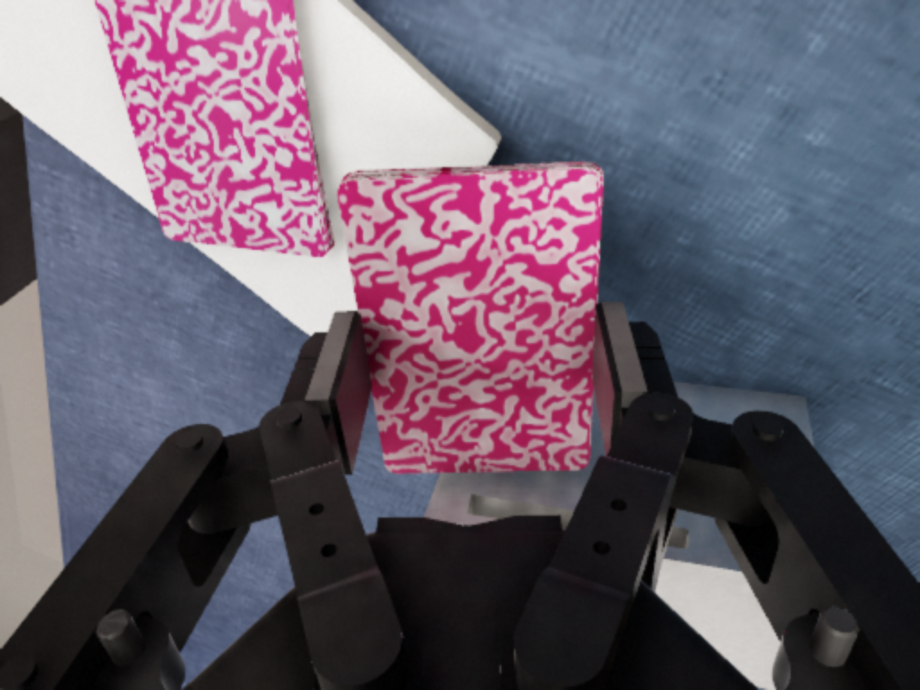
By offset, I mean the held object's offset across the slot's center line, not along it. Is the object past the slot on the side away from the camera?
Yes
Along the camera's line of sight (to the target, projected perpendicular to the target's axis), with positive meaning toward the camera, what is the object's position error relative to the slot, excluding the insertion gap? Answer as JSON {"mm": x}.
{"mm": -12.6}
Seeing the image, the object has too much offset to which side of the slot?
The left
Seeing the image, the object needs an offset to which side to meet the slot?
The right
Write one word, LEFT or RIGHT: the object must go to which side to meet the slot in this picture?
RIGHT
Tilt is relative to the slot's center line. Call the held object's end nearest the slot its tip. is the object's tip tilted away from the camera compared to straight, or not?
no
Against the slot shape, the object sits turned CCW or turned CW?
CCW
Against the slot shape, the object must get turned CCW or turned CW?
CW
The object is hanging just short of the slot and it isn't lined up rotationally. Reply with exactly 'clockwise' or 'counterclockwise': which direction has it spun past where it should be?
counterclockwise
